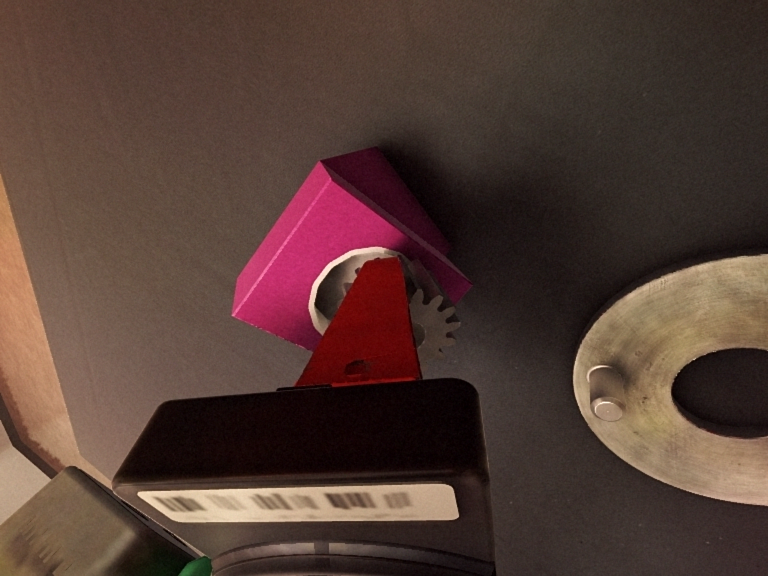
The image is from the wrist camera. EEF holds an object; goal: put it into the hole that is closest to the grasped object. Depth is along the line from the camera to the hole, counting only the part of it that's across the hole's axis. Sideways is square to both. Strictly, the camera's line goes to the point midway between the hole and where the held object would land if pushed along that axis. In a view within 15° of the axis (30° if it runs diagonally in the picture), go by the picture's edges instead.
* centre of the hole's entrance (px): (368, 301)
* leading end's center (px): (387, 299)
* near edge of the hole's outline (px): (345, 258)
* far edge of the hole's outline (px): (387, 338)
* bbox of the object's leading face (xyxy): [337, 254, 435, 337]
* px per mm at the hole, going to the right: 2.4
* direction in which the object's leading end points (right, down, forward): [-0.25, -0.54, 0.80]
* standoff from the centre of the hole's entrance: 4.6 mm
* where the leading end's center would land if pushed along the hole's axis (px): (384, 293)
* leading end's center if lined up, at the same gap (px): (371, 307)

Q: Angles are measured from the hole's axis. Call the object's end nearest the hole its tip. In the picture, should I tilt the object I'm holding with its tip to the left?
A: Yes

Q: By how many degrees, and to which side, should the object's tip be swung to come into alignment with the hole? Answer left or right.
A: 2.7 degrees, left

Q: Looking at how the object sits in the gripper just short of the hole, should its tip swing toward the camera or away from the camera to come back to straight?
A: Its tip should swing 4.2° away from the camera.

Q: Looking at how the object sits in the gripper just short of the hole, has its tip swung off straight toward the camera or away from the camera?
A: Its tip has swung 4.2° toward the camera.
